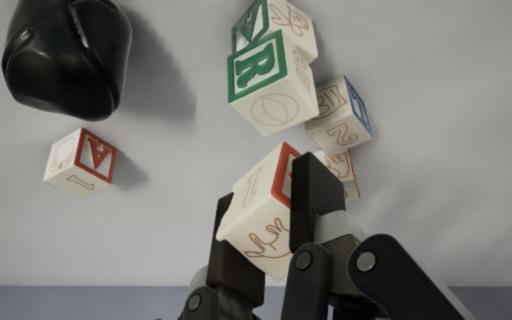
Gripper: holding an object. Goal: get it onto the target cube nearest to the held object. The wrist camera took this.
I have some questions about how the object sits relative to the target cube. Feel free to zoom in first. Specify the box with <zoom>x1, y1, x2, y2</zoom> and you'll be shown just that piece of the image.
<zoom>180, 0, 490, 310</zoom>
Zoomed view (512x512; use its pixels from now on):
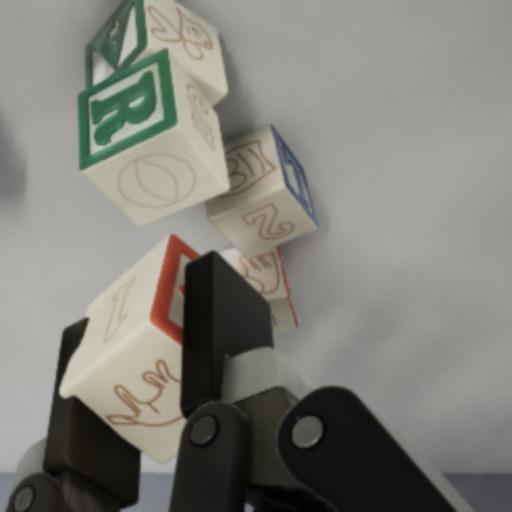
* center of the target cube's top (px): [156, 181]
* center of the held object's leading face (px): [176, 305]
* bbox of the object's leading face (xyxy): [87, 229, 269, 371]
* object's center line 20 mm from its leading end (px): [164, 365]
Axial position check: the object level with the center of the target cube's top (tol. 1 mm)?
no
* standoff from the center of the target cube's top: 39.5 mm
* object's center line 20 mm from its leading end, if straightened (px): [184, 383]
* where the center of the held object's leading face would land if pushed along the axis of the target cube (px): [162, 178]
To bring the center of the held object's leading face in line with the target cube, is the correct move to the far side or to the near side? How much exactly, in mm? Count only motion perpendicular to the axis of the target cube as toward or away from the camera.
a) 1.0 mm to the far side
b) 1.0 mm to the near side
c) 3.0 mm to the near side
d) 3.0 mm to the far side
a
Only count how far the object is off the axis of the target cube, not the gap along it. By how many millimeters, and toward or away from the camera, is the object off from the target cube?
1.0 mm toward the camera.
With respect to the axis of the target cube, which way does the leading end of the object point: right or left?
right
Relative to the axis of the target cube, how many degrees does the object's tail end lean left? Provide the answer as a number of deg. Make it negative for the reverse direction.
11
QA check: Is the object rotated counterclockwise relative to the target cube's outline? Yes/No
Yes
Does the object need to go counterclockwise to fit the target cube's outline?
No
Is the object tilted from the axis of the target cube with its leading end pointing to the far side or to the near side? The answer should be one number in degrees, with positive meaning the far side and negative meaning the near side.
19
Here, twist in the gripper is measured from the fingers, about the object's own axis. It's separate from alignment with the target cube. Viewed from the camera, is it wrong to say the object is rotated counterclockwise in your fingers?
No
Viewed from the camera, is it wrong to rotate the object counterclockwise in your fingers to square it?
Yes
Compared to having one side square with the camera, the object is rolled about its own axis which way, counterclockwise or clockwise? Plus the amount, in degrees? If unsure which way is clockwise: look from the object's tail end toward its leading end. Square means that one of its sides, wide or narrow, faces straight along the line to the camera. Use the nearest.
33° clockwise
